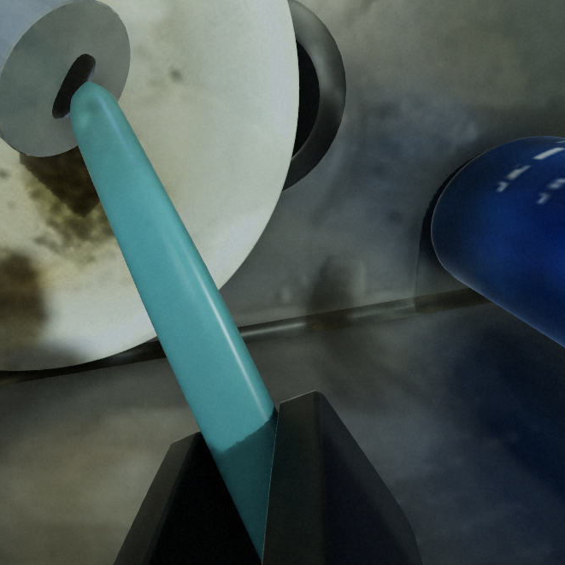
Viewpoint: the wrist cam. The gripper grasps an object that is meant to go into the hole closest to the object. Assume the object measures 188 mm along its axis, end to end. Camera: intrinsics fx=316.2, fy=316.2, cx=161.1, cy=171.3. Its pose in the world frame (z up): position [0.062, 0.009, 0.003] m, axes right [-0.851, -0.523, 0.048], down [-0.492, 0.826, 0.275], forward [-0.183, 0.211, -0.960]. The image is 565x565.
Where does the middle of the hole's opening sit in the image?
(74, 88)
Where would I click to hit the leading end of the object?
(81, 90)
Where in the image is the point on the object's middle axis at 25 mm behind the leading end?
(116, 162)
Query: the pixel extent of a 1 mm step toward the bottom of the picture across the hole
3.6
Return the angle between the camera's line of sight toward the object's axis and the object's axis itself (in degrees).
48
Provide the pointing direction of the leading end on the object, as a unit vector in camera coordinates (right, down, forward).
[-0.43, -0.81, 0.40]
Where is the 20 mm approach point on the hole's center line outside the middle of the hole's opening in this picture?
(126, 125)
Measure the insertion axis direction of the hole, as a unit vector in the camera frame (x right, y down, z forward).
[-0.76, -0.56, 0.32]
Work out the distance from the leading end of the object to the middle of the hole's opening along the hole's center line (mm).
2.4
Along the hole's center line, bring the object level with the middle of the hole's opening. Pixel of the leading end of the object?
(76, 85)
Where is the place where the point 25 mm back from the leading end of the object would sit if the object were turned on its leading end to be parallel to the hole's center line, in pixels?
(150, 138)
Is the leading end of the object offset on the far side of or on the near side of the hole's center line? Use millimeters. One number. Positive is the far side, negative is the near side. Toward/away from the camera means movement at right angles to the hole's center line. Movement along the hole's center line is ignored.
0.0
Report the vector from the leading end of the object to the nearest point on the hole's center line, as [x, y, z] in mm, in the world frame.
[0.1, 0.8, 0.2]
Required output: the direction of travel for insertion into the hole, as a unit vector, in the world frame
[0.87, 0.00, -0.50]
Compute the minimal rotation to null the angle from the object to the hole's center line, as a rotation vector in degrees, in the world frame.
[10, -12, 18]
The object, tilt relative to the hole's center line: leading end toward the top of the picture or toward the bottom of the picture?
up
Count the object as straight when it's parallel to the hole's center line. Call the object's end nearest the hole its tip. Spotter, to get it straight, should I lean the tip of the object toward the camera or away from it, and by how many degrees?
Toward the camera, 9°
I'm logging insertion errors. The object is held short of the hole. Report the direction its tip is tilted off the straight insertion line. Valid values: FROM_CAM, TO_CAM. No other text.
FROM_CAM
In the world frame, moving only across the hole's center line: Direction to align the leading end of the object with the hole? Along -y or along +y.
+y
